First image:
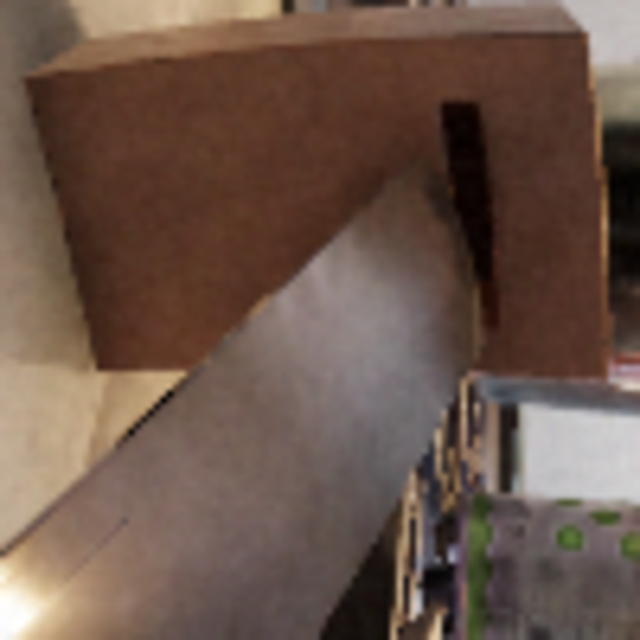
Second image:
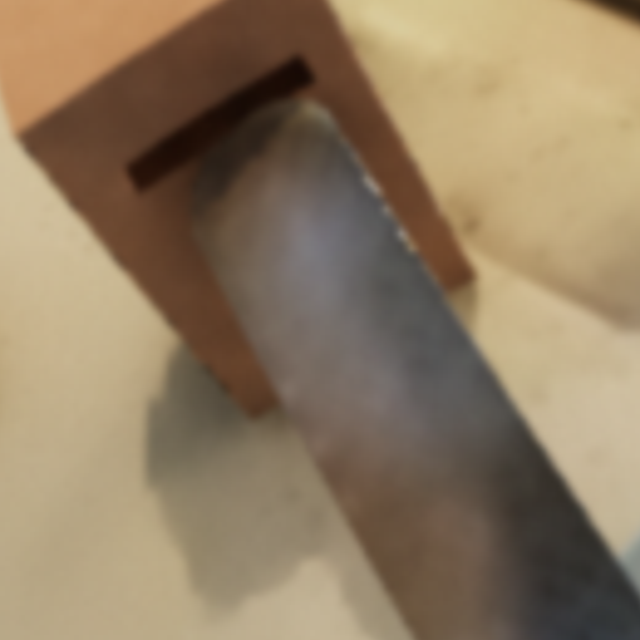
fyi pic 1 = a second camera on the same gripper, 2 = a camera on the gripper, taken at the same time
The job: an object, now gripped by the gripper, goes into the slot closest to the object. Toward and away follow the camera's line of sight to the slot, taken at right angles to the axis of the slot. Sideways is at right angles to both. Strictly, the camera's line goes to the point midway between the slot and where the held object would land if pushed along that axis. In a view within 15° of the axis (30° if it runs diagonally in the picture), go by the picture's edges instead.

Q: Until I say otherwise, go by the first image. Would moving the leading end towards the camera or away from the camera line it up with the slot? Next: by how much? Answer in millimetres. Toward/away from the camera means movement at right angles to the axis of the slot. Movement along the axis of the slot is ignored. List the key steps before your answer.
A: The first image: leading end at (461, 233), slot at (471, 217)
The second image: leading end at (233, 130), slot at (216, 124)
Let g be the gap along the axis, d the offset away from the first image's camera, and s the offset to the right in the first image
s ≈ -1.5 mm
In the first image it looks 2.2 mm out along the axis: 0.27 g + 0.96 d + 0.02 s = 2.2
In the second image it looks 2.1 mm out along the axis: 0.61 g - 0.02 d - 0.79 s = 2.1
Solving: g = 1.6 mm, d = 1.9 mm
Final answer: Towards, 1.9 mm

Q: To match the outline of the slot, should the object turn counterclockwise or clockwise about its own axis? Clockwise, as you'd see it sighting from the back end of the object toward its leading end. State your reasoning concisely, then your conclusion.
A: Across its leading end, its midline runs from (443, 180) to (477, 285)
Matched to the slot, that would run from (455, 179) to (465, 286)
So it's rolled about 14° counterclockwise
Final answer: Clockwise

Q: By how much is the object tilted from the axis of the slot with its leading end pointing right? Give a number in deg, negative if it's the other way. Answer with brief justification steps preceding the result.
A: Leading end at (461, 233)
50 mm back along its center line: (364, 382)
If it were straight, that would be at (458, 377)
The difference has a component of 94.8 px left
At about 9.64 px/mm, that's 94.8 / 9.64 = 9.8 mm
Its back end leans asin(9.8 / 50) = 11° that way, so its leading end points right
Final answer: 11

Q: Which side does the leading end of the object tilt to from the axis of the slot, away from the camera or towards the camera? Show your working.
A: Leading end at (461, 233)
50 mm back along its center line: (364, 382)
If it were straight, that would be at (458, 377)
The difference has a component of 19.3 px away from the camera
At about 9.31 px/mm, that's 19.3 / 9.31 = 2.1 mm
Its back end leans asin(2.1 / 50) = 2° that way, so its leading end points towards the camera
Final answer: Towards
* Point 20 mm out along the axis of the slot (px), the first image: (472, 262)
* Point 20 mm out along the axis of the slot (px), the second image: (254, 200)
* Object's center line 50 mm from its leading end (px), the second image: (379, 374)
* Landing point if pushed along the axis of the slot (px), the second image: (230, 124)
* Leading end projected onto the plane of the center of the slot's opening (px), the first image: (461, 230)

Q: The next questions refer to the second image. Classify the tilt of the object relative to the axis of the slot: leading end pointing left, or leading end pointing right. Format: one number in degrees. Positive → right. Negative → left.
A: -3

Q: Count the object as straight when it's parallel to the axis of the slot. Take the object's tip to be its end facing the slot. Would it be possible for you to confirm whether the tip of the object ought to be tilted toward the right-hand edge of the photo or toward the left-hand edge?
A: It ought to be tilted toward the right-hand edge.

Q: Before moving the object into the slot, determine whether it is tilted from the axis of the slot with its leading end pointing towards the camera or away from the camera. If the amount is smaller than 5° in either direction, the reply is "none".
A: Towards
